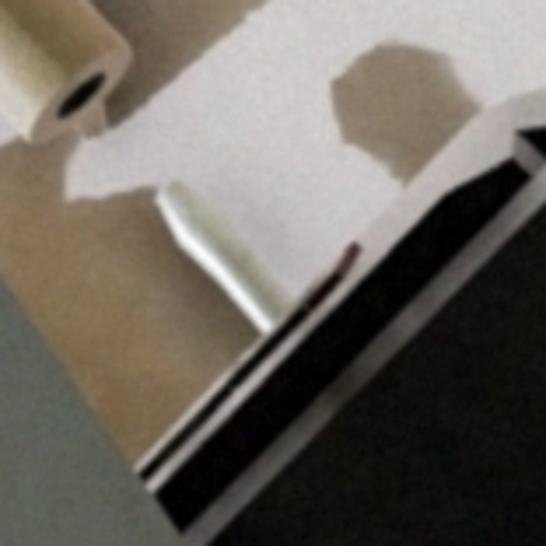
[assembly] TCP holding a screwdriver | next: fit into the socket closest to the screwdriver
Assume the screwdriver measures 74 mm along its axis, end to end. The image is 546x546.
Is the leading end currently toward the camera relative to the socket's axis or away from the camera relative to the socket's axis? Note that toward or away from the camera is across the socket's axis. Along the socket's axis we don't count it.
away

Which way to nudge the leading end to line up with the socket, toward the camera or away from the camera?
toward
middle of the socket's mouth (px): (81, 95)
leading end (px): (166, 189)
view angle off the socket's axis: 74 degrees
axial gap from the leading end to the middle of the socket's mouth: 11.6 mm
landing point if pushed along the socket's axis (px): (94, 109)
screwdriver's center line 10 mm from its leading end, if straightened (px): (232, 262)
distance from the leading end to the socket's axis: 7.2 mm
